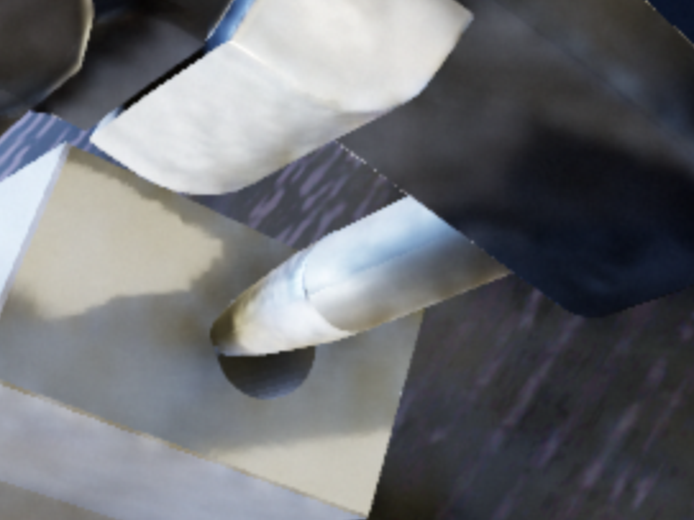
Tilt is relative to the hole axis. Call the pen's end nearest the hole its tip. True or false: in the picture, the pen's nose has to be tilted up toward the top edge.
True
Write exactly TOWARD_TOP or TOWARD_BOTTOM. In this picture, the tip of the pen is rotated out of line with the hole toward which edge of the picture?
TOWARD_BOTTOM
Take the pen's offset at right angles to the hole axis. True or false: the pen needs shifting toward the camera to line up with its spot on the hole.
False
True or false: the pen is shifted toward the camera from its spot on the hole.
True
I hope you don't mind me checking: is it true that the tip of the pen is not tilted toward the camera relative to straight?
No
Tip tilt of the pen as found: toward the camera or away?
As found, the tip is tilted 3° toward the camera.
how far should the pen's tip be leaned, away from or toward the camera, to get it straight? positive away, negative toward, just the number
+3°
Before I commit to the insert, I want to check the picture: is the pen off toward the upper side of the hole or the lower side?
It's off toward the upper side in the picture.
